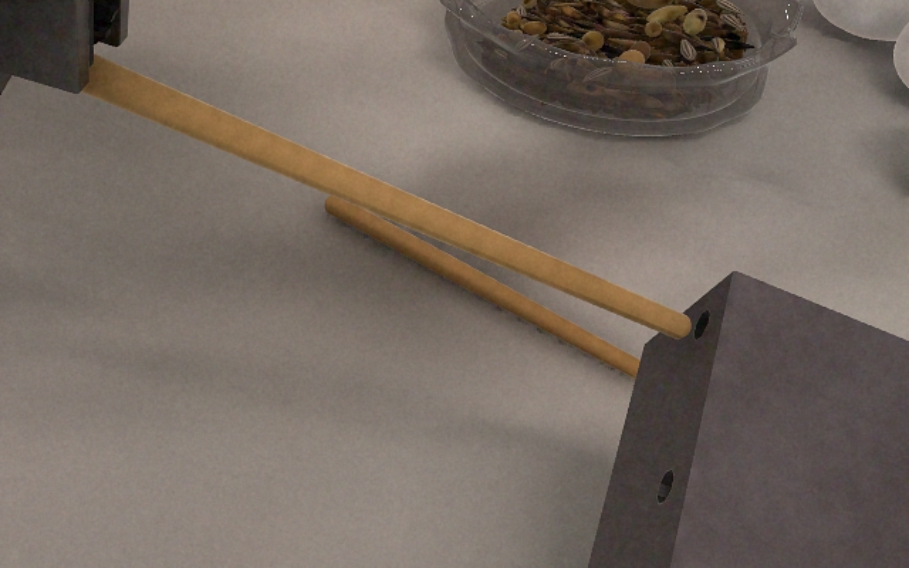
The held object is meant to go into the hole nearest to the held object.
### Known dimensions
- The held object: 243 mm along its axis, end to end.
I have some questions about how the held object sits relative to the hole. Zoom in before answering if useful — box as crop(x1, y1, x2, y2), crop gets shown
crop(550, 230, 720, 400)
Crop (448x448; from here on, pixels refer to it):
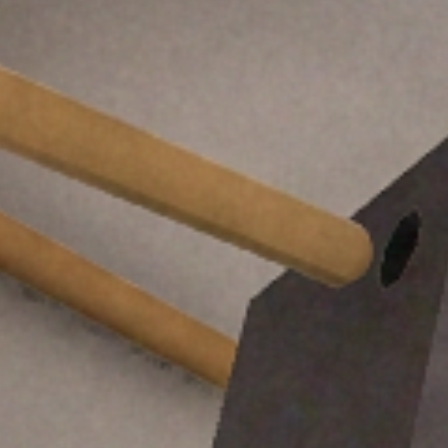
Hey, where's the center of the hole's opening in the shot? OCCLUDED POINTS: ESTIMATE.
(399, 249)
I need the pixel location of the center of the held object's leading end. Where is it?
(361, 262)
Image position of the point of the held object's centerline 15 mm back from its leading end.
(180, 184)
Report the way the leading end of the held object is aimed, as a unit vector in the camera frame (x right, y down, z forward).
[0.91, 0.38, 0.19]
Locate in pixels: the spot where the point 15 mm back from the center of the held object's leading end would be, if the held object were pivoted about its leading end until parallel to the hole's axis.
(170, 185)
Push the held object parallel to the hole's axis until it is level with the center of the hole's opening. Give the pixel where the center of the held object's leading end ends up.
(399, 277)
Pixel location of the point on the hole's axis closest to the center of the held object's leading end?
(362, 234)
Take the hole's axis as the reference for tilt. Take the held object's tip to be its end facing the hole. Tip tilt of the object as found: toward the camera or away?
As found, the tip is tilted 8° away from the camera.
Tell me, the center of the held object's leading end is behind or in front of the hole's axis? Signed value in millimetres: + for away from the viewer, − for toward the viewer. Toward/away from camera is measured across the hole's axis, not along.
-2
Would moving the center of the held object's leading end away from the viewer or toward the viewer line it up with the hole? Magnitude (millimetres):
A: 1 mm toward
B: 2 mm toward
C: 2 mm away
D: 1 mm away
C
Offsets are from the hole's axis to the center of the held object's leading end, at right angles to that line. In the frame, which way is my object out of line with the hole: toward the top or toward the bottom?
bottom
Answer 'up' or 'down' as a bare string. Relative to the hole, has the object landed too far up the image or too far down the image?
down
